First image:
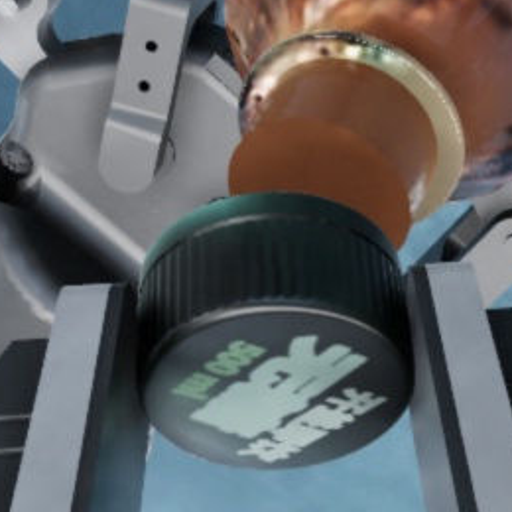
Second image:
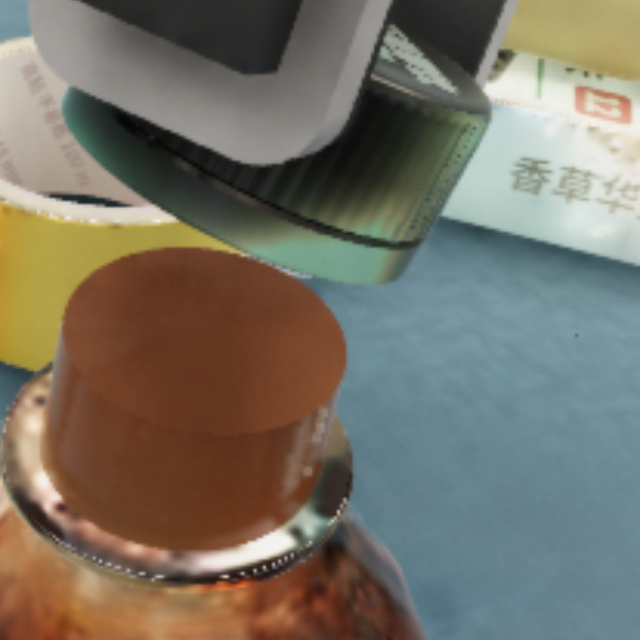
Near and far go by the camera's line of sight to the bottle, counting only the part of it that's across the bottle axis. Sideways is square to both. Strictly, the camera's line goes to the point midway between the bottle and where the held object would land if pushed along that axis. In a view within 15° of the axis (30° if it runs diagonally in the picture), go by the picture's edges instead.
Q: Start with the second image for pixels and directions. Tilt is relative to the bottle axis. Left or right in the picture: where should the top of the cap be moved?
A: Left
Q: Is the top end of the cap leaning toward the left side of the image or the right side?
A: Right side
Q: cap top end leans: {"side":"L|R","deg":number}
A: {"side":"R","deg":15}
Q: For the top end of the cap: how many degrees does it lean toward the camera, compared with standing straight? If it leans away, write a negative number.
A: -17°
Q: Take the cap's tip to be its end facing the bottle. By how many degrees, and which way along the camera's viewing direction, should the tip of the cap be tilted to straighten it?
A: 17° away from the camera
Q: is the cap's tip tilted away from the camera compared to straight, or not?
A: no
